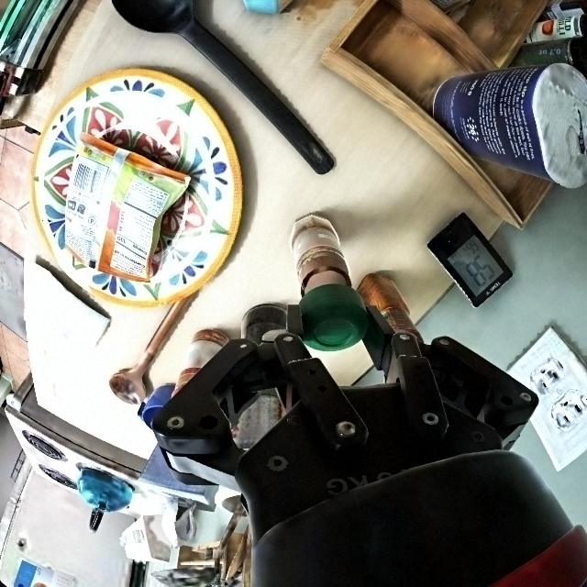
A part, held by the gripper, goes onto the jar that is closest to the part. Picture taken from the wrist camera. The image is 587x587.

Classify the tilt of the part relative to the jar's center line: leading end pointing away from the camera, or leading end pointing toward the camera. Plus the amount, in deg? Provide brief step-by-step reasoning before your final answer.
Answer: If it were straight, the part would be seen about 36° from end-on
It's seen about 44° from end-on
Its back end leans 44 - 36 = 8° away from the camera, so its leading end points toward the camera
So: toward, 8°
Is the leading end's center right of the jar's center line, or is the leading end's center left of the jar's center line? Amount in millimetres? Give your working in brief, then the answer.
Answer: Leading end at [330, 309], jar at [326, 289]
Gap along the axis ≈ 26.2 mm
Pushed straight on, it lands at [325, 287]
Its miss has a component of 0.4 px left
Scale that way ≈ 1.47 px/mm
Offset = 0.4 / 1.47 = 0.3 mm
So: left, 0.3 mm
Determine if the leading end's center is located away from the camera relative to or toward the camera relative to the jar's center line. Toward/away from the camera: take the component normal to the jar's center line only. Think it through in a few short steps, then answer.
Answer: Leading end at [330, 309], jar at [326, 289]
Gap along the axis ≈ 26.2 mm
Pushed straight on, it lands at [325, 287]
Its miss has a component of 2.6 px toward the camera
Scale that way ≈ 1.25 px/mm
Offset = 2.6 / 1.25 = 2.1 mm
So: toward
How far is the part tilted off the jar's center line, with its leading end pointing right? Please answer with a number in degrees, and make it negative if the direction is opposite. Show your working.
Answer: Leading end at [330, 309]
10 mm back along its center line: [332, 321]
If it were straight, that would be at [333, 319]
The difference has a component of 1.0 px left
At about 1.74 px/mm, that's 1.0 / 1.74 = 0.6 mm
Its back end leans asin(0.6 / 10) = 3° that way, so its leading end points right
So: 3
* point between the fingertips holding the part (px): [330, 319]
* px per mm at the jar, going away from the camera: 1.2
